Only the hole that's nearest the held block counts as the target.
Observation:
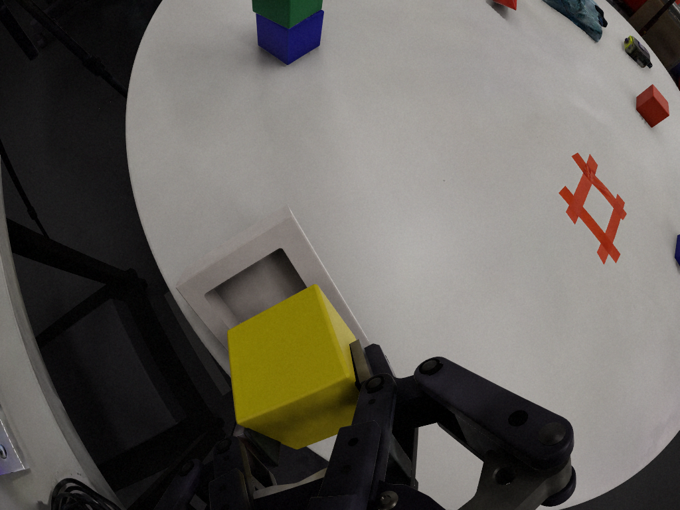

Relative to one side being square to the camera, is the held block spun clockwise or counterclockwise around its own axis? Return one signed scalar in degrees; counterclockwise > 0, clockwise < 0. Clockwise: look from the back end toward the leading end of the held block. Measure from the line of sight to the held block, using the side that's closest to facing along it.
+19
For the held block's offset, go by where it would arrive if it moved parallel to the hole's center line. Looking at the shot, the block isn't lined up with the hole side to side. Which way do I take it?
Left
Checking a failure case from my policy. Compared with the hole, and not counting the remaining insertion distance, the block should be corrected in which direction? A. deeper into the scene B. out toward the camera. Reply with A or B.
B
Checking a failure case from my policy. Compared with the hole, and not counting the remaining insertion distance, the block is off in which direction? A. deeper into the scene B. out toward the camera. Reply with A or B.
A
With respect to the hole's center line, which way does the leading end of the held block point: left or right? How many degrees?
Left, 4°
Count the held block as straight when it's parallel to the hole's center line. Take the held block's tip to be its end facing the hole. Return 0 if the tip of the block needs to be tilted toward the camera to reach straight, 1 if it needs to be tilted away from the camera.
1
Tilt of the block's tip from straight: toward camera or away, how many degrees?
Toward, 18°
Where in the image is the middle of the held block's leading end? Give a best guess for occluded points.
x=294, y=334
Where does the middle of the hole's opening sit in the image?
x=266, y=307
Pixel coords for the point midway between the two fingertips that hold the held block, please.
x=313, y=378
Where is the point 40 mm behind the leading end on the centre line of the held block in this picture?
x=314, y=402
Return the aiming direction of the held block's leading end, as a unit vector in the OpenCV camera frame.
[-0.29, -0.59, 0.75]
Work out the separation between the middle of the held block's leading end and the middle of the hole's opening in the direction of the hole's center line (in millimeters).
21 mm
